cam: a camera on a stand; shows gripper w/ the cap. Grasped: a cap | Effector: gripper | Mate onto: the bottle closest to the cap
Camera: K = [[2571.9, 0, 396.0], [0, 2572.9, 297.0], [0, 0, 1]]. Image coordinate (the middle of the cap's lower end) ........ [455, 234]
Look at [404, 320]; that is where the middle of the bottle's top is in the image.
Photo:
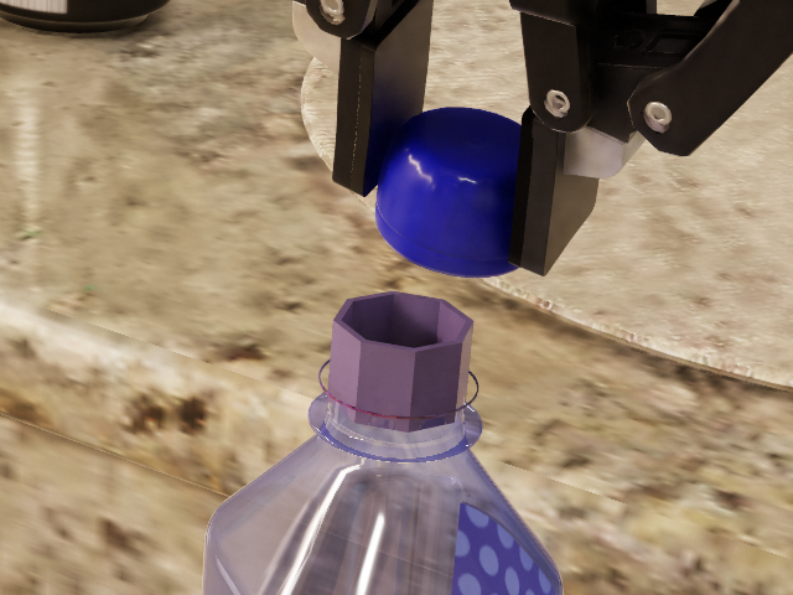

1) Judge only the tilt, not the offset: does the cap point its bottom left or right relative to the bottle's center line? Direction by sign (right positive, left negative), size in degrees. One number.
-6

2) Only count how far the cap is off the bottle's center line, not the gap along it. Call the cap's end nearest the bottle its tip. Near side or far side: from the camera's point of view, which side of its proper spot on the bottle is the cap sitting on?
Far side

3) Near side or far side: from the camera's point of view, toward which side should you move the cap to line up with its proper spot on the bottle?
Near side

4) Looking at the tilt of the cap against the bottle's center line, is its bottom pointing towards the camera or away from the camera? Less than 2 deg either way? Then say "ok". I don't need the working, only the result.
Away

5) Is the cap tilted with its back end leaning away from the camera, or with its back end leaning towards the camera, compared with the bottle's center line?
Towards

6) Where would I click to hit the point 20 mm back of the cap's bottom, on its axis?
[475, 142]

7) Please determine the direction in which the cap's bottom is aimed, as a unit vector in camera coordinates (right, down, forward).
[-0.17, 0.82, 0.54]

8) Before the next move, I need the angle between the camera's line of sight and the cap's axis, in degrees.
59 deg

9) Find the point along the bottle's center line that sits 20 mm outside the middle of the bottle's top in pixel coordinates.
[412, 222]

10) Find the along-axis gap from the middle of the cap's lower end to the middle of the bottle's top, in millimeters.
15.9 mm

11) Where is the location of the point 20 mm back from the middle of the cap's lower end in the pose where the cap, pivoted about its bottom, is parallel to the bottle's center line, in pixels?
[465, 134]

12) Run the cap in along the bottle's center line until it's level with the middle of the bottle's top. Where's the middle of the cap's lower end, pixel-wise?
[448, 311]

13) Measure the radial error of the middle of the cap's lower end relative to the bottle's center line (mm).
10.0 mm

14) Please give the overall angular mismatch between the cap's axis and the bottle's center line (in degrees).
10 deg
